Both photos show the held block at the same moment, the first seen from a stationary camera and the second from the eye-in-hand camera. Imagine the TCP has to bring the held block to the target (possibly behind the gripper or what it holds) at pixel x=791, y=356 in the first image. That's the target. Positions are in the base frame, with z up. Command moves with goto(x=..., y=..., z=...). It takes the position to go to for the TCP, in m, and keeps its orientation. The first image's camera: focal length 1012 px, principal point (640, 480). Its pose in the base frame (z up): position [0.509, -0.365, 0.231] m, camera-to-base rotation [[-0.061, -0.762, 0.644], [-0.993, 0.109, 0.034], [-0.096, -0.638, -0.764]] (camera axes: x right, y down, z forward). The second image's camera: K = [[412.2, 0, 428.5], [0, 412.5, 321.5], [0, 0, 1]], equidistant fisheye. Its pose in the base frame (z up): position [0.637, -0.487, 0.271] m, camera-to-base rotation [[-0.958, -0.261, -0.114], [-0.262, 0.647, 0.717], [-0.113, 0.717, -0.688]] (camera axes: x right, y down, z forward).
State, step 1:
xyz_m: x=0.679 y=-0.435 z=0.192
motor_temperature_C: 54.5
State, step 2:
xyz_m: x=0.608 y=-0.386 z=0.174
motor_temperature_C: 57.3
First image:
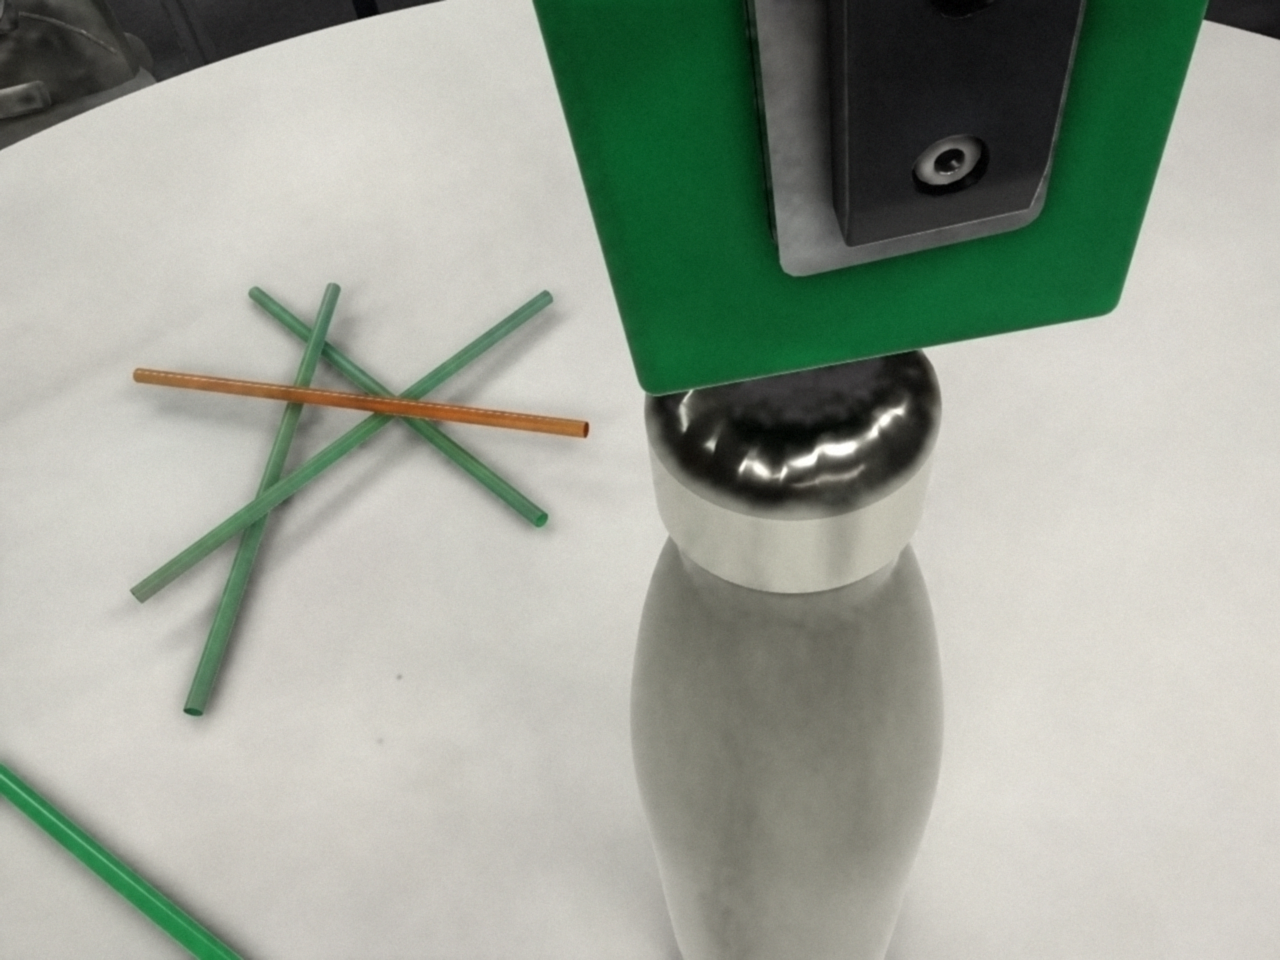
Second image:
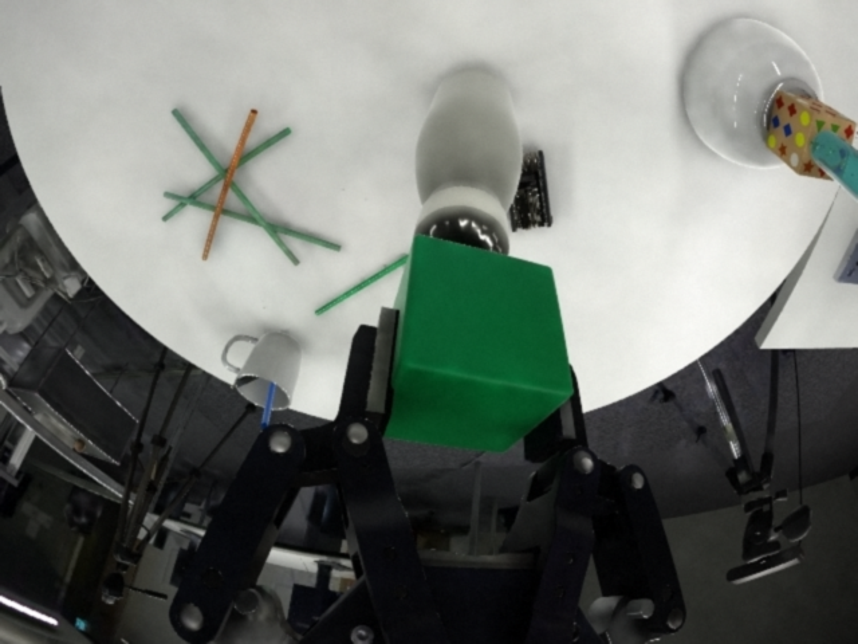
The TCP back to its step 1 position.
goto(x=0.679, y=-0.435, z=0.192)
